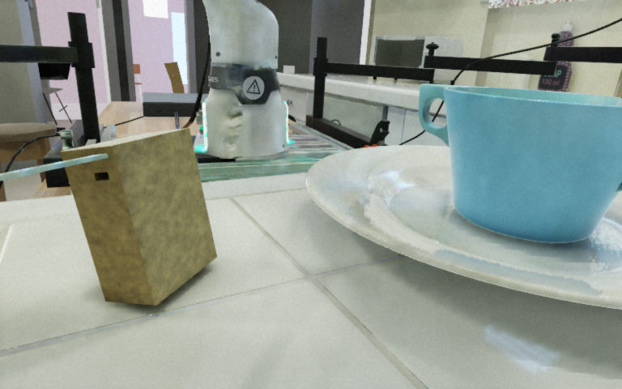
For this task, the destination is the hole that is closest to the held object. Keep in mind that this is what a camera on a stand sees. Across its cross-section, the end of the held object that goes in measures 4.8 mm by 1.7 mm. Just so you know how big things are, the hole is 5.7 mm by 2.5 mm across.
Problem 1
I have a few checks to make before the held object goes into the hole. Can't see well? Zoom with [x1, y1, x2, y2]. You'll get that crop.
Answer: [0, 90, 140, 230]
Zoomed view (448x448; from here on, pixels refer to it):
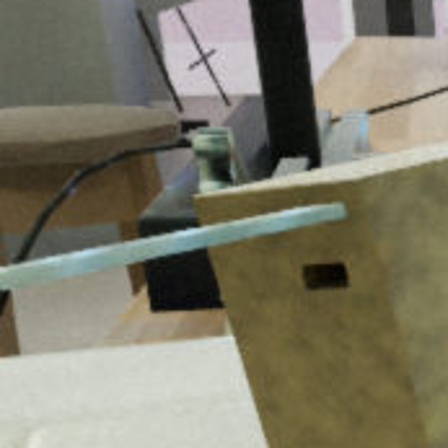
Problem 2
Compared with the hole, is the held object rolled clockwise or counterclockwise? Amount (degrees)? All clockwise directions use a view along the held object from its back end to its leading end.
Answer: Clockwise, 1°
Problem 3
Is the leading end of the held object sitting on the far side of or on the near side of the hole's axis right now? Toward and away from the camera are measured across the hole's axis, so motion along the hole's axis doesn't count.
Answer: Near side
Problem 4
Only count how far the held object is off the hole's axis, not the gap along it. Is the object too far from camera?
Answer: No
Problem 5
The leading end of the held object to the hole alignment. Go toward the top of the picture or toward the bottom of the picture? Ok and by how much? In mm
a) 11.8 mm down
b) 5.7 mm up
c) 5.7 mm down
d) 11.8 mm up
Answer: c
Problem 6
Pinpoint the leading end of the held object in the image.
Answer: (329, 210)
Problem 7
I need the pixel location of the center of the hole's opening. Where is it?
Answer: (325, 276)
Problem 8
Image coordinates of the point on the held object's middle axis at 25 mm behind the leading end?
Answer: (59, 274)
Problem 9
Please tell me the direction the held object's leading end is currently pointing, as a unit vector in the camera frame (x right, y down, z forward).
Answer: [0.34, -0.28, 0.90]
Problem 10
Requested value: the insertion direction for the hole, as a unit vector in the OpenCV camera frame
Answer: [0.33, -0.29, 0.90]
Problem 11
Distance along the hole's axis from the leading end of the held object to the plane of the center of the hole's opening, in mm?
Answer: 1.9 mm
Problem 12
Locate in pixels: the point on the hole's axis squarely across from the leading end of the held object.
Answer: (309, 281)
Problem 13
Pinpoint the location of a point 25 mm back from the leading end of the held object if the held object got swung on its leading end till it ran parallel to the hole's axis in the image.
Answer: (62, 278)
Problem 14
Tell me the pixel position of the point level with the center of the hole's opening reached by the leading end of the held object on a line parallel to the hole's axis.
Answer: (345, 206)
